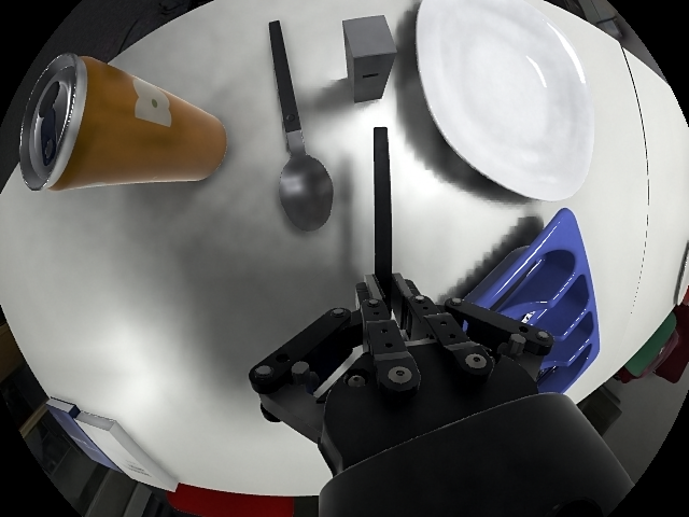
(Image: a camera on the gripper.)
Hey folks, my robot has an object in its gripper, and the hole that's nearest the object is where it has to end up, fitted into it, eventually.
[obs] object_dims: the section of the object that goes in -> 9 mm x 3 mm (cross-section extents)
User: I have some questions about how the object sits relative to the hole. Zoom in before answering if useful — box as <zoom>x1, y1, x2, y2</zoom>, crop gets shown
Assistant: <zoom>290, 20, 430, 160</zoom>
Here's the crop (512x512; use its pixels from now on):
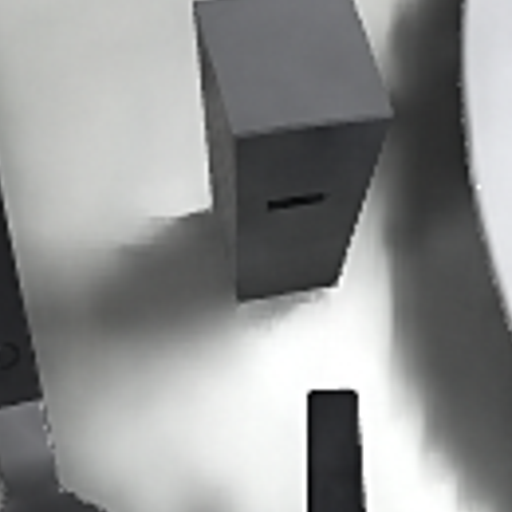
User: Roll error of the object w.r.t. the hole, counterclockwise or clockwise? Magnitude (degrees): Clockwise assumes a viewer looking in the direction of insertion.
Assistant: Can't tell exactly from this view: somewhere between 4° clockwise and 31° counterclockwise. I'd look again from closer, or from another side.
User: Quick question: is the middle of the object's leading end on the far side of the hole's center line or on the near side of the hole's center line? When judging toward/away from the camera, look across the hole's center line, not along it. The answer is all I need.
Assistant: far side
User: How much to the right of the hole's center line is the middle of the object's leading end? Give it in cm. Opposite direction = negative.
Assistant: -0.22
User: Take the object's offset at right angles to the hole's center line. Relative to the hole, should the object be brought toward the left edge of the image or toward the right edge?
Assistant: It should be brought toward the right edge.
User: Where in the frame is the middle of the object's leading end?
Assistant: (331, 389)
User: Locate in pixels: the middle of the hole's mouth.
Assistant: (297, 201)
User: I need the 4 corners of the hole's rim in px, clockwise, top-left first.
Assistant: (266, 201), (329, 191), (327, 201), (265, 211)
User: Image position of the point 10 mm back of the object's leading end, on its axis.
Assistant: (334, 446)
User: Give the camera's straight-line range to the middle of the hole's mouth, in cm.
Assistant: 16.4 cm
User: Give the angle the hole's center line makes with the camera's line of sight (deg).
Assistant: 68°
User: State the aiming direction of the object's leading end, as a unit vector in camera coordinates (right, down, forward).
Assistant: [-0.03, -0.96, -0.26]
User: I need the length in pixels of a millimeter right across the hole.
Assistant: 6.1
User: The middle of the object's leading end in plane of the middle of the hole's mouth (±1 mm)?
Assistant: no
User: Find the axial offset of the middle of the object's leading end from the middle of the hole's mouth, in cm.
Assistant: 3.24 cm
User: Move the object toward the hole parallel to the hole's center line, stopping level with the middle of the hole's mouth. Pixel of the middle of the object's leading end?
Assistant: (288, 217)
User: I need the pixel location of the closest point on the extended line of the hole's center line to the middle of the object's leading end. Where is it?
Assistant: (343, 379)
